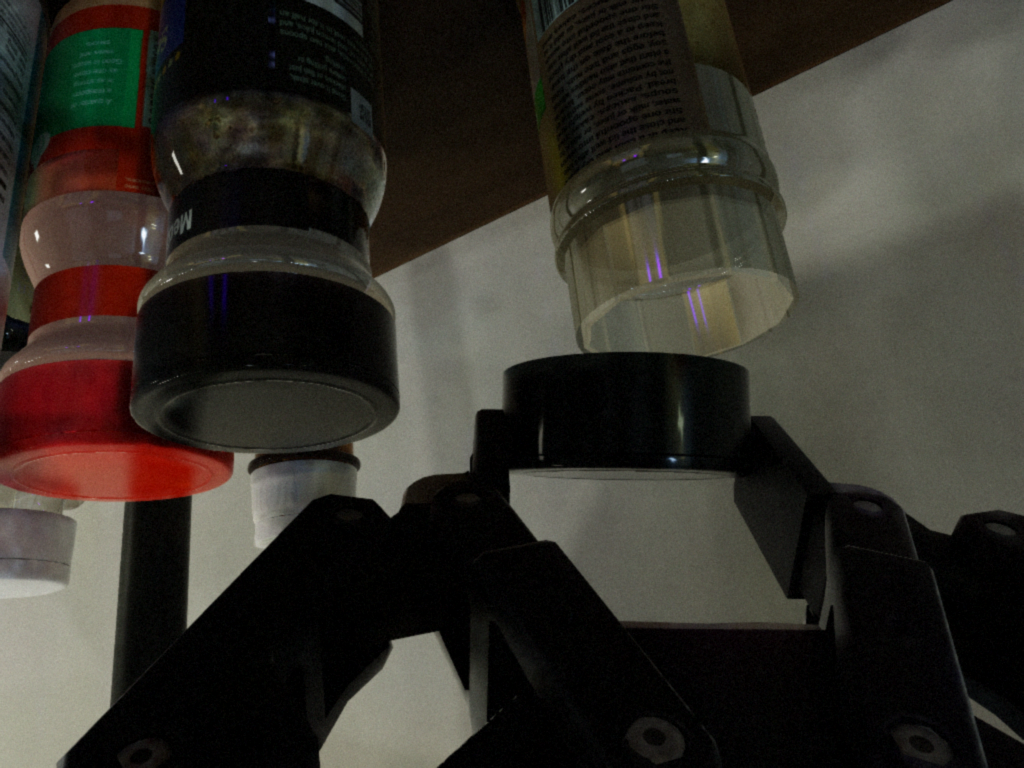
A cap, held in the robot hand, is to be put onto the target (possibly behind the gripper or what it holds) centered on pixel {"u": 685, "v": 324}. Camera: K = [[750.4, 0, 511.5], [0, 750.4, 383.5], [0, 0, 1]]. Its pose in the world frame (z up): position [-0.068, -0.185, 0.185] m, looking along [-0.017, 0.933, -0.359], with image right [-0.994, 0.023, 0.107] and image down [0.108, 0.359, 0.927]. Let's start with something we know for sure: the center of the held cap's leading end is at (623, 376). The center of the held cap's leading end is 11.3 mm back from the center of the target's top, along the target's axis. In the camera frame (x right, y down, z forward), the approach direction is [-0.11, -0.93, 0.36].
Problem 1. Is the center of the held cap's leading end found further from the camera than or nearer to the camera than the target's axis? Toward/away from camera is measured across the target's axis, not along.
nearer
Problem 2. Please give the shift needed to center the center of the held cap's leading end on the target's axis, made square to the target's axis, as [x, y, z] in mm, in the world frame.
[-16.3, 0.6, 0.0]
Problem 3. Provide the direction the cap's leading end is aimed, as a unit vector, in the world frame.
[-0.13, -0.20, -0.97]
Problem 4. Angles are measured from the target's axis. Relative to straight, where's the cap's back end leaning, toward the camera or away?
It's leaning away from the camera.
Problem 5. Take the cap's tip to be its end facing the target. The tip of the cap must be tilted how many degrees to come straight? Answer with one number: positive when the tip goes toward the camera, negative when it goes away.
-9.8°
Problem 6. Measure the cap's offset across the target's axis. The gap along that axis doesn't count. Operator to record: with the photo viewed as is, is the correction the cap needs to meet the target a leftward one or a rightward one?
Rightward
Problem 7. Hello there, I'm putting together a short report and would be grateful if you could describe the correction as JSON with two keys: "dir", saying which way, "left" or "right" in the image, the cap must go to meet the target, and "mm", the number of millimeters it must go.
{"dir": "right", "mm": 15.8}
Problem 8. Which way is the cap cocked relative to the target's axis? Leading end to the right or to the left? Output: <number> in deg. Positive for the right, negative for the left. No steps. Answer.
9.8
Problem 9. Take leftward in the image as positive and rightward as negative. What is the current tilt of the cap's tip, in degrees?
-9.8°
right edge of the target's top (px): (793, 302)
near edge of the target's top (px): (681, 276)
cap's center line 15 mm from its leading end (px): (623, 442)
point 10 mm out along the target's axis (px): (693, 364)
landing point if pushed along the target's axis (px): (615, 330)
